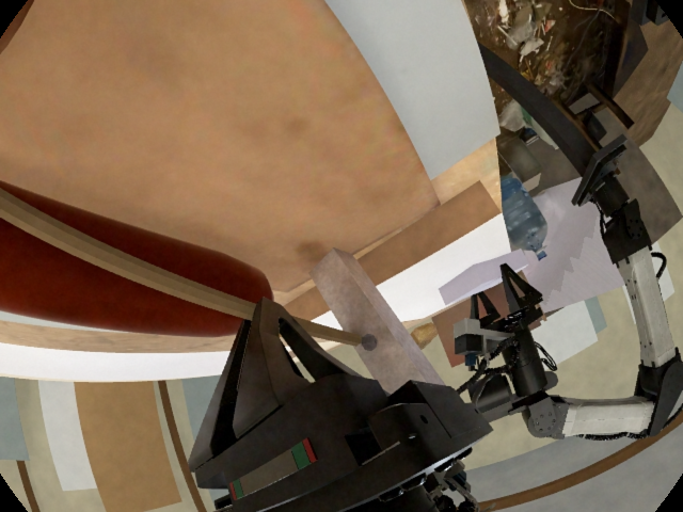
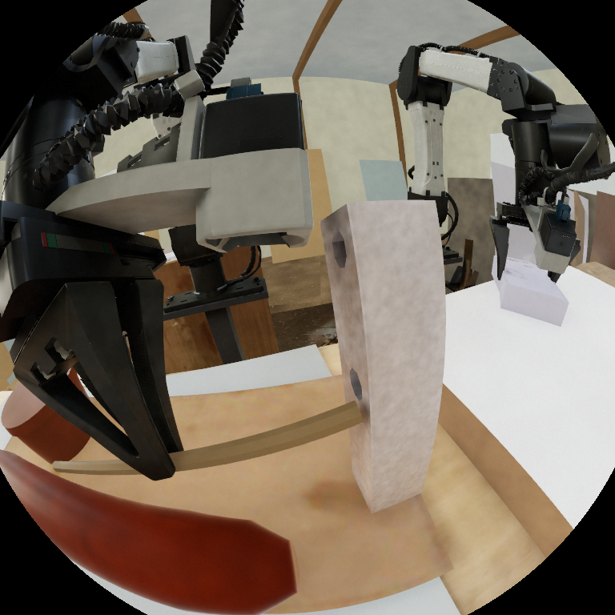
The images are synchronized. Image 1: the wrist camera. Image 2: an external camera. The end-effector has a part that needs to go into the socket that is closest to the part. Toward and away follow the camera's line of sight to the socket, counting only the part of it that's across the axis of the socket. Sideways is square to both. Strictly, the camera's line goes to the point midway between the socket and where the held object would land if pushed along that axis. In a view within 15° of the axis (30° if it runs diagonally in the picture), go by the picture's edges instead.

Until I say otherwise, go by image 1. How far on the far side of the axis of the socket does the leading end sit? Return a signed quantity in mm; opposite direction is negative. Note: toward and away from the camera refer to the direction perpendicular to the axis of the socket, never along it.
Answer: 9.4

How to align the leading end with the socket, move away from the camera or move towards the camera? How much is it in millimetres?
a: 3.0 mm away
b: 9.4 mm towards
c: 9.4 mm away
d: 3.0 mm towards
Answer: b

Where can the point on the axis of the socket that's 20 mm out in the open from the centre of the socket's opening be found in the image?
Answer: (355, 345)

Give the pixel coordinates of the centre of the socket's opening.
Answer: (369, 342)

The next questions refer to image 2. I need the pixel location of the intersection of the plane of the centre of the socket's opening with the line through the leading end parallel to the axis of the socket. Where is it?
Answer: (364, 409)

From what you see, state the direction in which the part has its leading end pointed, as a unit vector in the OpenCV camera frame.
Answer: [0.93, -0.37, 0.01]

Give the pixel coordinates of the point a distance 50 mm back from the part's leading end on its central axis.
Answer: (233, 451)

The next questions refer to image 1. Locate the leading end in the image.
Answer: (355, 340)

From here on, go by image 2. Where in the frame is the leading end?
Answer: (359, 411)

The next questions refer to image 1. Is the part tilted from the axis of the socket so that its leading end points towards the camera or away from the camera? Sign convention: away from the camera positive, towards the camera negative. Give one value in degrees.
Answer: -1

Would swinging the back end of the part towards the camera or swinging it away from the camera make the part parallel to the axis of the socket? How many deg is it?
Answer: Towards, 1 deg

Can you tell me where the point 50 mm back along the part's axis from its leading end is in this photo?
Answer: (310, 328)

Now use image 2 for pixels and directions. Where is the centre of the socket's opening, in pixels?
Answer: (355, 384)

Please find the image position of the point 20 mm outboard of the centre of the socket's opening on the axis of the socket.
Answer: (302, 398)

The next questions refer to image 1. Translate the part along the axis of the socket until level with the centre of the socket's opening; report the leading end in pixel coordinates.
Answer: (357, 340)

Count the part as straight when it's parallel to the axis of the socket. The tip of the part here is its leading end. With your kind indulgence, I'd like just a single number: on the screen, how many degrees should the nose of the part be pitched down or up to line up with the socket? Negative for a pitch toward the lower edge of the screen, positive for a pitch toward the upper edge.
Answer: +13°

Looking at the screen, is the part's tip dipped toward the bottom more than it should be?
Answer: Yes
